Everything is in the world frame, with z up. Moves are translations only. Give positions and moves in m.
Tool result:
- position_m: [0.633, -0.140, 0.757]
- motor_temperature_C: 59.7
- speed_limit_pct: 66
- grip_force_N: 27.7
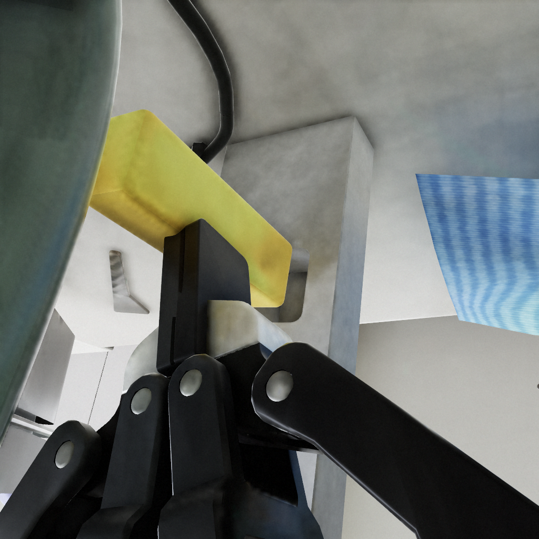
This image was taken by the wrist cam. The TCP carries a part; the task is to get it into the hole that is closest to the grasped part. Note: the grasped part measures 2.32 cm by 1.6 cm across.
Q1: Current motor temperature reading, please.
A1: 59.7 C
